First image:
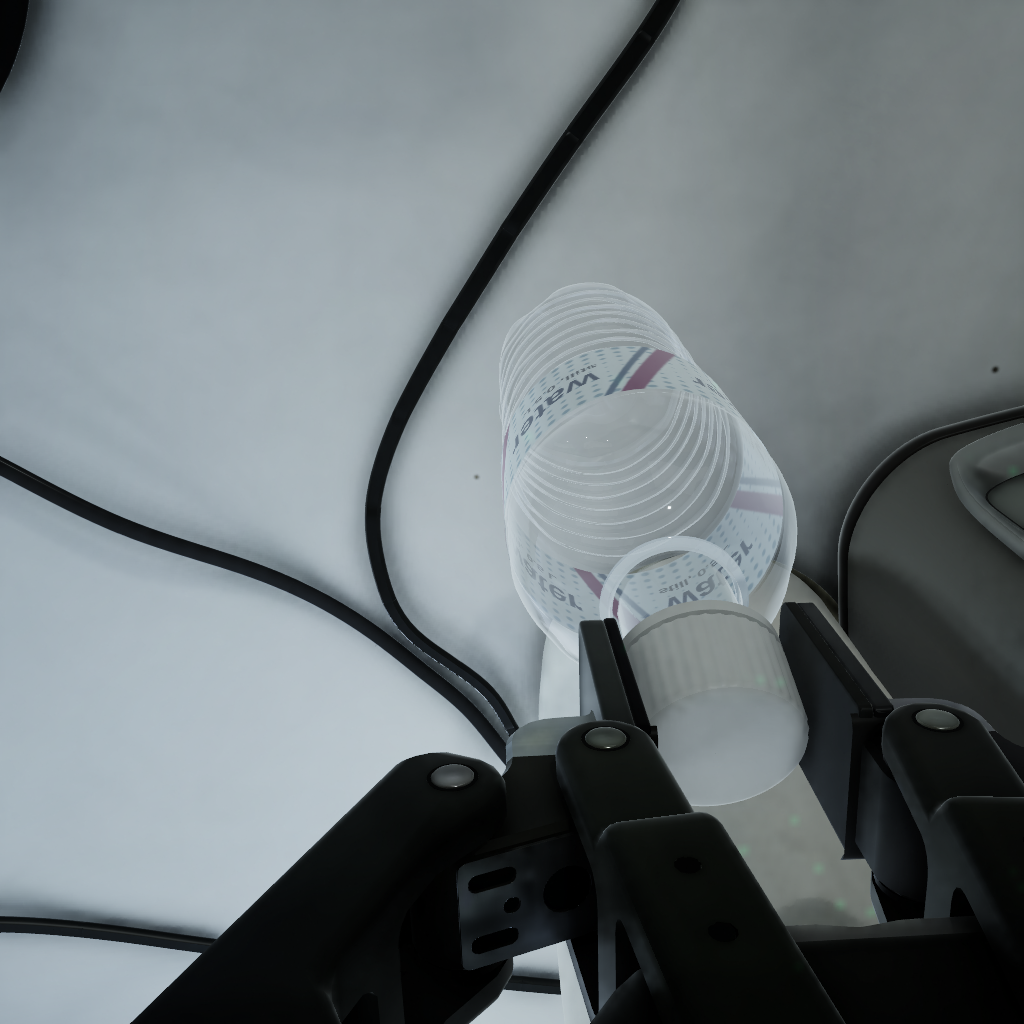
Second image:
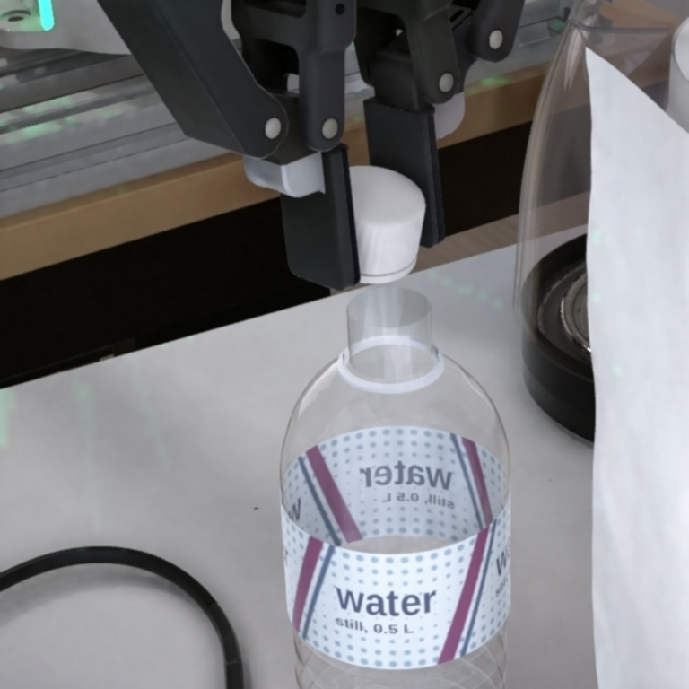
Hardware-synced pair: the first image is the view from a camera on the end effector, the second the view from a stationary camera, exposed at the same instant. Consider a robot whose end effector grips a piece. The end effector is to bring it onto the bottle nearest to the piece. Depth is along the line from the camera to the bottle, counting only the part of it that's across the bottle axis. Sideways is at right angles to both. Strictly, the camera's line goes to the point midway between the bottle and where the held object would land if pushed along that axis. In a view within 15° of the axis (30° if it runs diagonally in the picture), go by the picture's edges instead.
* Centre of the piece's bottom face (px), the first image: (696, 664)
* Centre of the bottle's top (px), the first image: (690, 650)
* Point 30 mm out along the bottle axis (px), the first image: (727, 752)
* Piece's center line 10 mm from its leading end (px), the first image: (708, 710)
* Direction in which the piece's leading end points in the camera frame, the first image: [-0.05, -0.59, 0.80]
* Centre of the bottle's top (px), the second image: (388, 306)
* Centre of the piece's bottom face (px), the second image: (364, 250)
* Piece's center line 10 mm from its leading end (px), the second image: (369, 220)
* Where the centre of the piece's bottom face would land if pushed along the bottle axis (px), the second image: (366, 301)
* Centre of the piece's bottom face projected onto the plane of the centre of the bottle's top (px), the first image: (679, 619)
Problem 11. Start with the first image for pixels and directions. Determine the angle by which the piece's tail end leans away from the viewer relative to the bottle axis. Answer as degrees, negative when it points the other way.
13
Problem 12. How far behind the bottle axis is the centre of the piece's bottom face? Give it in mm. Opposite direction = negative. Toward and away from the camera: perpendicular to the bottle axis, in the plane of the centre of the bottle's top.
-6.7
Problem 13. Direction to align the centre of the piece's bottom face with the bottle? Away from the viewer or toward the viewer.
Away
